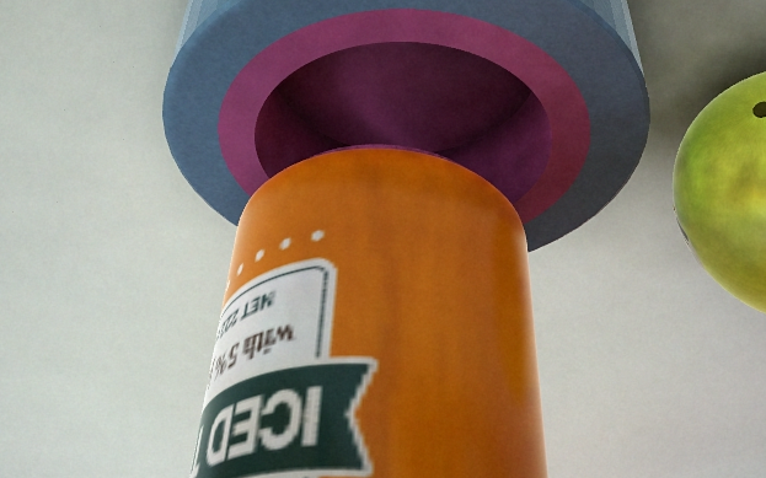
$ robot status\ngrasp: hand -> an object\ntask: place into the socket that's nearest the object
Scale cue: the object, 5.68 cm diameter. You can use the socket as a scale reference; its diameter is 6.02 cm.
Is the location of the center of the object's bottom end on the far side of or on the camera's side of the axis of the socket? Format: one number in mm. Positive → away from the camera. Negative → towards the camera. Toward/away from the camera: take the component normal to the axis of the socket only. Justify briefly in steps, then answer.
Leading end at (381, 222), socket at (401, 151)
Gap along the axis ≈ 12.5 mm
Pushed straight in, it lands at (383, 174)
Its miss has a component of 23.4 px away from the camera
Scale that way ≈ 3.02 px/mm
Offset = 23.4 / 3.02 = 7.7 mm
Answer: 7.7
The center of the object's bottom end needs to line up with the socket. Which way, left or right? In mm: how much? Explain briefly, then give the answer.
Leading end at (381, 222), socket at (401, 151)
Gap along the axis ≈ 12.5 mm
Pushed straight in, it lands at (383, 174)
Its miss has a component of 17.0 px left
Scale that way ≈ 4.8 px/mm
Offset = 17.0 / 4.8 = 3.5 mm
Answer: right, 3.5 mm
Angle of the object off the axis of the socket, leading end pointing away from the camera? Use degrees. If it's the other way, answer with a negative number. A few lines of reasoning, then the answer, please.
Leading end at (381, 222)
30 mm back along its center line: (375, 356)
If it were straight, that would be at (376, 359)
The difference has a component of 2.9 px towards the camera
At about 2.44 px/mm, that's 2.9 / 2.44 = 1.2 mm
Its back end leans asin(1.2 / 30) = 2° that way, so its leading end points away from the camera
Answer: 2
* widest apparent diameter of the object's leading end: 243 px
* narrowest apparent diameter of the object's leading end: 147 px
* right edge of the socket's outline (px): (549, 156)
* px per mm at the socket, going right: 4.9
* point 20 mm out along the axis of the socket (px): (399, 232)
